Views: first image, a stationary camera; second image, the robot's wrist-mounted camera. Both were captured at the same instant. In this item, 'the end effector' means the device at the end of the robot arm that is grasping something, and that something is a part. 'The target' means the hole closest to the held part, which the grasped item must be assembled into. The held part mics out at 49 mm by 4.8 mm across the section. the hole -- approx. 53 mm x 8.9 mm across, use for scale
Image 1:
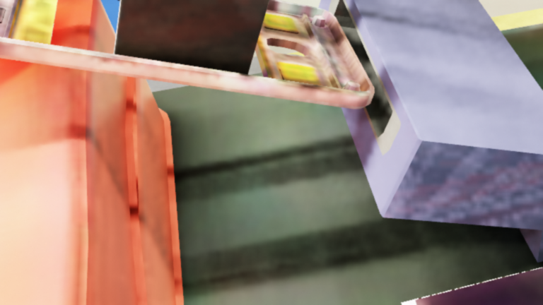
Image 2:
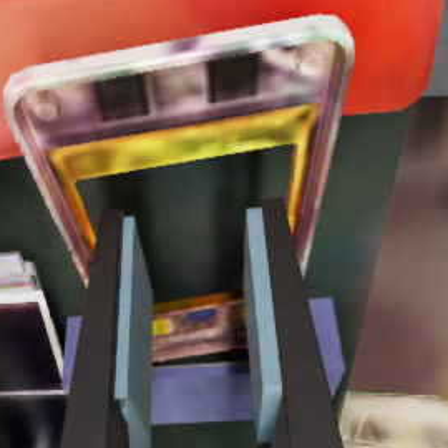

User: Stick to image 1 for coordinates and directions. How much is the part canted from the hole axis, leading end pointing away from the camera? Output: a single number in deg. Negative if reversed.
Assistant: -1

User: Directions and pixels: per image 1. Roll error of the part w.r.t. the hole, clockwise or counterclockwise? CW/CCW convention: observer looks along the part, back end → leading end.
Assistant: Counterclockwise

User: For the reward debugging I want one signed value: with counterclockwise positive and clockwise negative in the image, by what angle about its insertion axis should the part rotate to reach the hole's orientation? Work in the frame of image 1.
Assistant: -6°

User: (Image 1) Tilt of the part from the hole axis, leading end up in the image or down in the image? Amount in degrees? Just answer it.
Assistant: 1° down

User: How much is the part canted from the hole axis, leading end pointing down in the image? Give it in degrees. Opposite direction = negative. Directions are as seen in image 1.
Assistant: +1

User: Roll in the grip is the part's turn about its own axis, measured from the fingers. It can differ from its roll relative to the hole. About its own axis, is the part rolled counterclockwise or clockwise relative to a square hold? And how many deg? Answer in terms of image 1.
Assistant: 7° counterclockwise

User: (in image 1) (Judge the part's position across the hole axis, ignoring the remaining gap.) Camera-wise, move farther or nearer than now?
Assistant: Nearer
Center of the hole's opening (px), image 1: (358, 62)
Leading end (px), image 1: (351, 57)
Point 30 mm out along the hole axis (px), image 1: (247, 46)
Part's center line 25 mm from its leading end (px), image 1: (259, 42)
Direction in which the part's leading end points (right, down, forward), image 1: [0.95, 0.12, 0.28]
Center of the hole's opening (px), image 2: (198, 350)
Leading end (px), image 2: (205, 347)
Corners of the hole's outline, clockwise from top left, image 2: (111, 342), (287, 330), (290, 358), (110, 369)
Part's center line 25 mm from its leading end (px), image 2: (200, 306)
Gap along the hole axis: 1 mm
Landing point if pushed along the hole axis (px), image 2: (205, 349)
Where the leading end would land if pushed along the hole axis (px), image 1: (356, 57)

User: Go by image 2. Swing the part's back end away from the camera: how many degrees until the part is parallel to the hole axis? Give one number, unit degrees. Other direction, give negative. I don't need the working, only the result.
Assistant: +1
